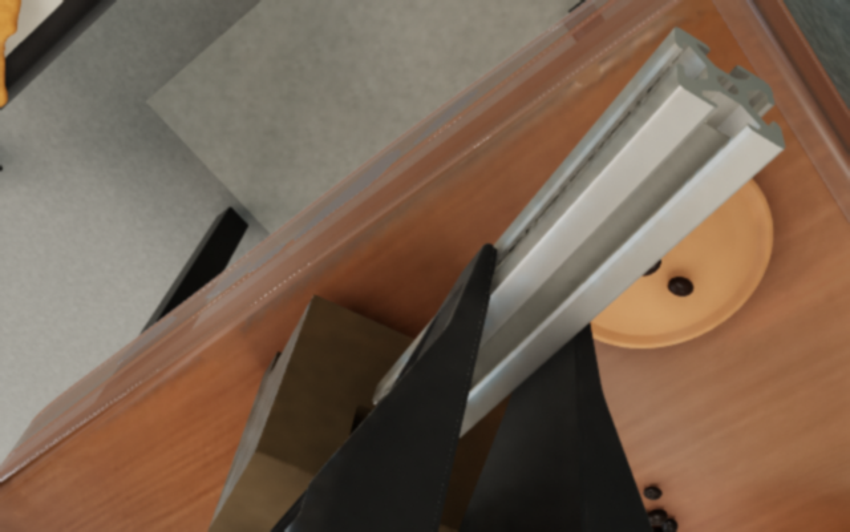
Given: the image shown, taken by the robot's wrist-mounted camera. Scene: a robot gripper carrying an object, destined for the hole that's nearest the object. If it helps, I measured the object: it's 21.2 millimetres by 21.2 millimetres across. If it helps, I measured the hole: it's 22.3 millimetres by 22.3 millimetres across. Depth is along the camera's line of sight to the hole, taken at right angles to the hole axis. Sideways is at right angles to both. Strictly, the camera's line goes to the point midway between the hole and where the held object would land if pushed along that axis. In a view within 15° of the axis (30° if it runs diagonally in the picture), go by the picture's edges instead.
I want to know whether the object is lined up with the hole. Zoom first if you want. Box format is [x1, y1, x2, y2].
[240, 132, 640, 532]
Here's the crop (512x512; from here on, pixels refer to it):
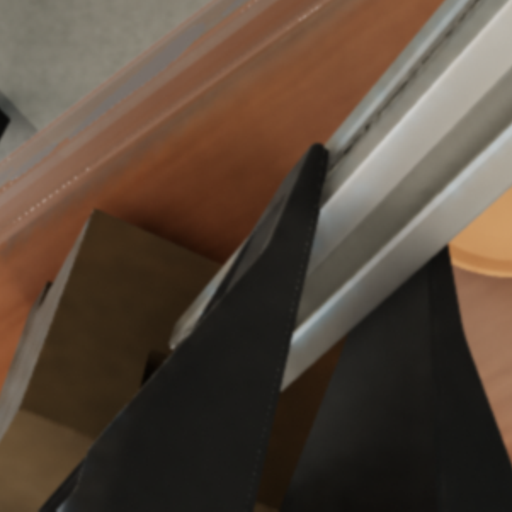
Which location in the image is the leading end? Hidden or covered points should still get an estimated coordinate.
(205, 376)
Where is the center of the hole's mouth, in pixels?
(184, 403)
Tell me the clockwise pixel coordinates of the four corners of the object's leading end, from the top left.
(176, 320), (254, 357), (235, 435), (151, 396)
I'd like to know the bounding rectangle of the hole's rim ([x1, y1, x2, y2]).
[130, 348, 232, 461]
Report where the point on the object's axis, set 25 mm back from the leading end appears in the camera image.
(253, 325)
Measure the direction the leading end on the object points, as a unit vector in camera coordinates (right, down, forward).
[-0.43, 0.58, 0.69]
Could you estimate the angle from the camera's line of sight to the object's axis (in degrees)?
36
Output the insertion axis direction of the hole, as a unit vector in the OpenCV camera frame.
[-0.44, 0.67, 0.60]
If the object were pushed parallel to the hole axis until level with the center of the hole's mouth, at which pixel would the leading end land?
(190, 394)
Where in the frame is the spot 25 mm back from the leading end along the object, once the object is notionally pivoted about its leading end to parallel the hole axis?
(255, 313)
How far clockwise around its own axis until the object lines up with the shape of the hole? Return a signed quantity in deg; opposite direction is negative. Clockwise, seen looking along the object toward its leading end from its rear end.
-2
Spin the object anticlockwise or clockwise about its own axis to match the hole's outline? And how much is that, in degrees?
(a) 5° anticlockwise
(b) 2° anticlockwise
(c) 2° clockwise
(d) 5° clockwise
b
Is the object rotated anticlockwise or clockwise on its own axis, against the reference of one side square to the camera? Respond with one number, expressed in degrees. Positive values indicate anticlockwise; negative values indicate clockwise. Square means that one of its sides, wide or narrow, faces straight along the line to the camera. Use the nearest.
24
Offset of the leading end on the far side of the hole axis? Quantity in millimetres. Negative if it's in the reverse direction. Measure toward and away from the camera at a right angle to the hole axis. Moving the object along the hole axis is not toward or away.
3.1
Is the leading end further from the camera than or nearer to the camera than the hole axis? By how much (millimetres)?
3.1 mm further
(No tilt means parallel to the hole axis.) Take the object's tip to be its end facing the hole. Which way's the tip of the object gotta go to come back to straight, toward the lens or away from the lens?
Toward
